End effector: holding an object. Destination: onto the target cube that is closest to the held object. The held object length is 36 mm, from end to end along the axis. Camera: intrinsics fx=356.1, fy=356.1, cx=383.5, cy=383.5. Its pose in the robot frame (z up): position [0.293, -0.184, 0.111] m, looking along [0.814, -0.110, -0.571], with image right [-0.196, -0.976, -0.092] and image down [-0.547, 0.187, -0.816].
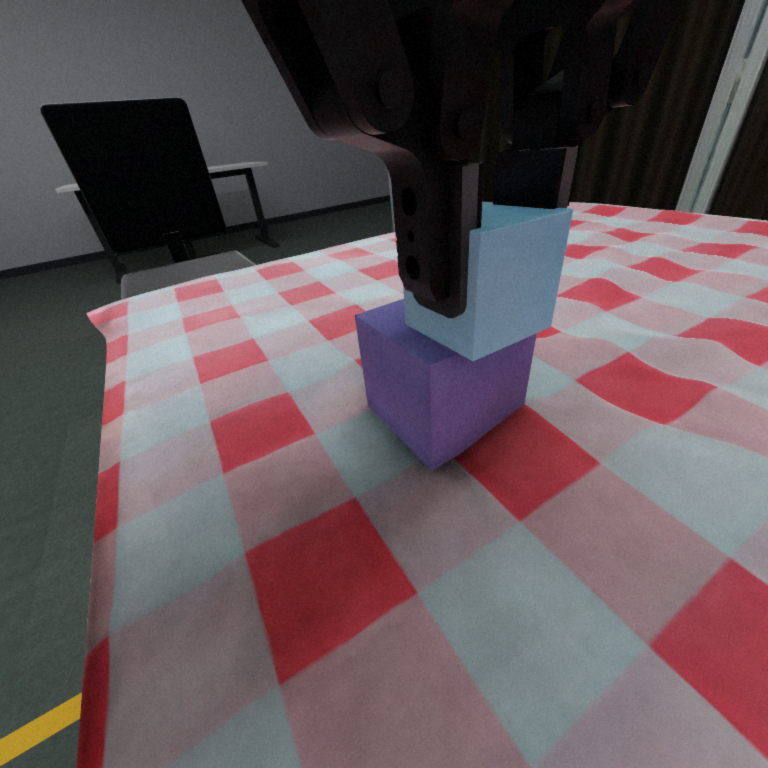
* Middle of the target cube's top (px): [441, 315]
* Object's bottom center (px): [474, 325]
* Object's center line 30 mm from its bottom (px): [479, 234]
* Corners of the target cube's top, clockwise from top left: [352, 314], [449, 282], [541, 316], [429, 365]
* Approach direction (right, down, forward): [0.09, 0.82, 0.57]
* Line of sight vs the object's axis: 65°
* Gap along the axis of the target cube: 1.8 mm
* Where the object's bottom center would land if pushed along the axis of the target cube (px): [474, 330]

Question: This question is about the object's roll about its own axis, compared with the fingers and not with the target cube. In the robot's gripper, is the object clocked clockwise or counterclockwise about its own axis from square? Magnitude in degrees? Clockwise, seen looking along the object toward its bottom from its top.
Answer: Clockwise, 1°

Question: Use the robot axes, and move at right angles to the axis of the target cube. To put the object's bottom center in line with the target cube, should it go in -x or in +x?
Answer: +x

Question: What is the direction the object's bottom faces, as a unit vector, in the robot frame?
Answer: [-0.02, 0.00, -1.00]

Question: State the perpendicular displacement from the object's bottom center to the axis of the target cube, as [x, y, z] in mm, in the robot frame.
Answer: [16.3, 6.6, 0.0]

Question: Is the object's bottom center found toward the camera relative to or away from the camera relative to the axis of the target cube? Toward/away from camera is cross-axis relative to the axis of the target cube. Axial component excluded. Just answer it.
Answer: Toward

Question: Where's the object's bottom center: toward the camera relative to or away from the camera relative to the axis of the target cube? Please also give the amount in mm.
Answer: Toward, 12.7 mm

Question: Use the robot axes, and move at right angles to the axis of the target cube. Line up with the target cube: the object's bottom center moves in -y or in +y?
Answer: +y
